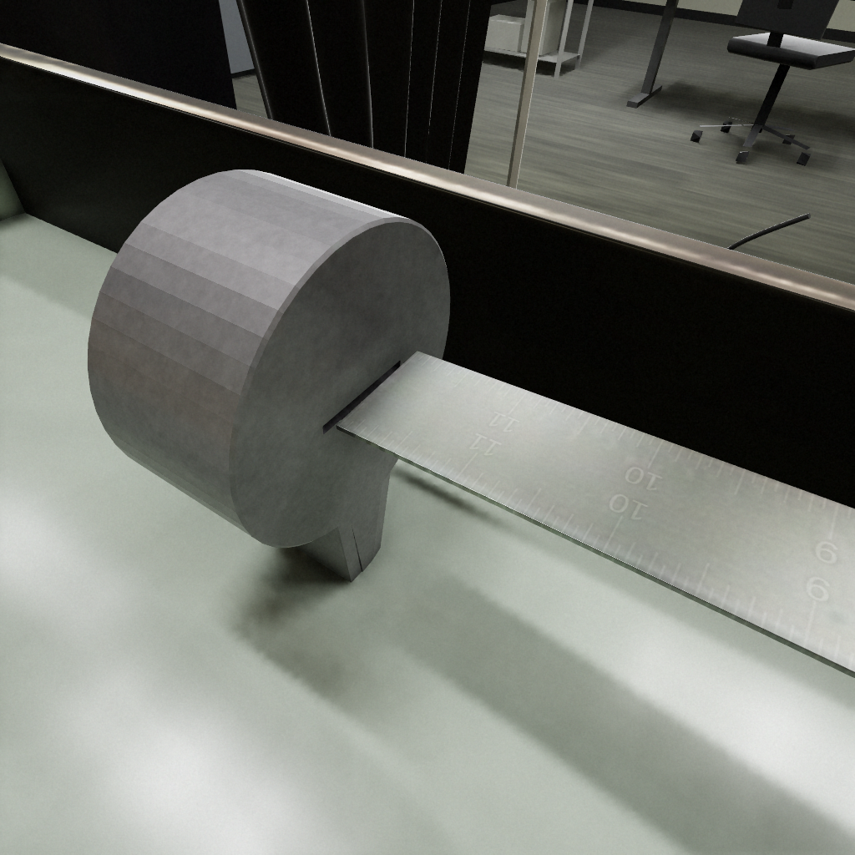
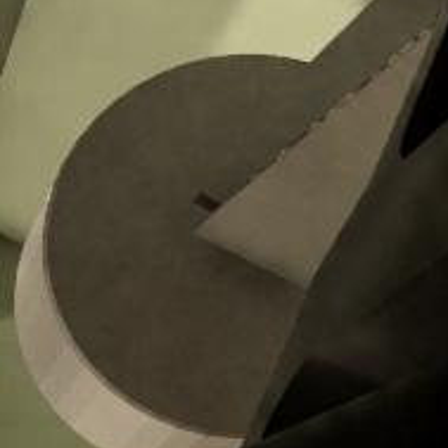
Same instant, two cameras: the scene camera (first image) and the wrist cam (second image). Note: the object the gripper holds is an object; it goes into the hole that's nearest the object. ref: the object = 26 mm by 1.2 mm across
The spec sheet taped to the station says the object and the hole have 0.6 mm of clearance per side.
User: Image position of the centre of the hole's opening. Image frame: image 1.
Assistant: [364, 394]
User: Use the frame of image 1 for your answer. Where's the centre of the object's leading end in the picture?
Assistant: [379, 387]
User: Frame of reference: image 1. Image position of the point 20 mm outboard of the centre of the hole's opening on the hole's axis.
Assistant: [445, 433]
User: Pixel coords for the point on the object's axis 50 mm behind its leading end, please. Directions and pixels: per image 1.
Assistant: [625, 489]
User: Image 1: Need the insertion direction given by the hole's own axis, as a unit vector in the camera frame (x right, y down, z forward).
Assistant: [-0.85, -0.40, 0.35]
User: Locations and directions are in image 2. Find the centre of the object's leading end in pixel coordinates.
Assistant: [259, 262]
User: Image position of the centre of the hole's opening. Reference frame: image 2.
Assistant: [261, 236]
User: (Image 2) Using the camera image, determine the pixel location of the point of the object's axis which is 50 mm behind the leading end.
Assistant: [330, 214]
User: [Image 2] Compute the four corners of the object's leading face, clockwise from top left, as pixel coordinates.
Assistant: [194, 226], [325, 291], [322, 297], [191, 232]
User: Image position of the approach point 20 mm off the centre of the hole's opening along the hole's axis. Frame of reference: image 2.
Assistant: [288, 203]
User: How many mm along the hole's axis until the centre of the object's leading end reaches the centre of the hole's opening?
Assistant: 5.4 mm
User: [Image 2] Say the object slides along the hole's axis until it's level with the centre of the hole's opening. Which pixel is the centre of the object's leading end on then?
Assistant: [252, 270]
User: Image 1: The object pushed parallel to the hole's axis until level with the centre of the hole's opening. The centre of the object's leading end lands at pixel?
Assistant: [357, 377]
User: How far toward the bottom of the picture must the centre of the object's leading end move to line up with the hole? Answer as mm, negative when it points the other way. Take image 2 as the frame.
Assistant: -6.6
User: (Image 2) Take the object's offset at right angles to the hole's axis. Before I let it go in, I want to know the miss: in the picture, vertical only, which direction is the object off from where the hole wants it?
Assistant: Down
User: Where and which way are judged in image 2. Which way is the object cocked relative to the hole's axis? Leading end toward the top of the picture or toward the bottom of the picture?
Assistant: Up
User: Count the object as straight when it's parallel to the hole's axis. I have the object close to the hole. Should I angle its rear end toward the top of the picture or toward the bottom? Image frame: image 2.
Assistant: Top
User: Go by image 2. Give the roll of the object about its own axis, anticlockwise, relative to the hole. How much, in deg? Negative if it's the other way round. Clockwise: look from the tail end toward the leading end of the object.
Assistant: 6
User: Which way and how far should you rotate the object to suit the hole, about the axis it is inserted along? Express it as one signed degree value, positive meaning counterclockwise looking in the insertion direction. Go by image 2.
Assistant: -6°
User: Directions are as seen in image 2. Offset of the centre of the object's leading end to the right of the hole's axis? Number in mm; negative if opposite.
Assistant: -0.3
